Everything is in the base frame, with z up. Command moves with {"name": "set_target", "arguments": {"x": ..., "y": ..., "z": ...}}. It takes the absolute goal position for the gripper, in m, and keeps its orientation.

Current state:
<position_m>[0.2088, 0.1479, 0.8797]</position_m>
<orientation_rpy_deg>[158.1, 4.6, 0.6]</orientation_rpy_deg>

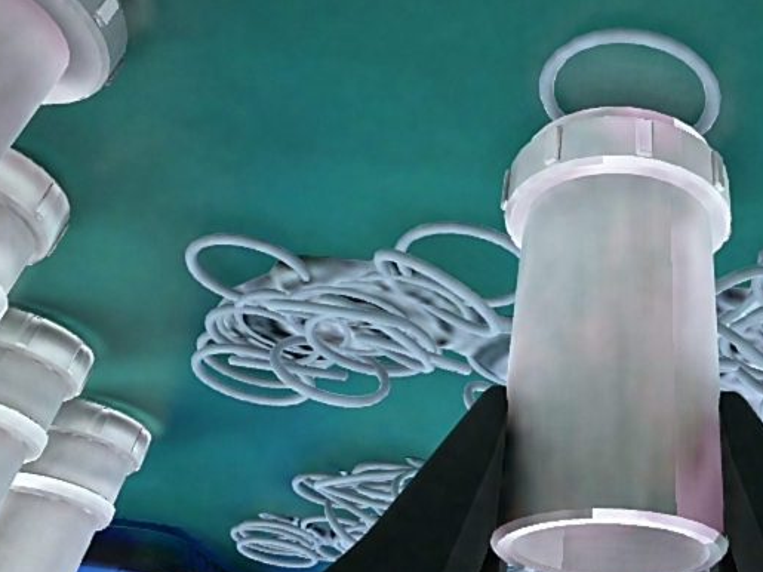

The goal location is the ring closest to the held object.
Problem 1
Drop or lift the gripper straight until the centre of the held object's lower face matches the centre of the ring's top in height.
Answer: {"name": "set_target", "arguments": {"x": 0.2088, "y": 0.1479, "z": 0.8769}}
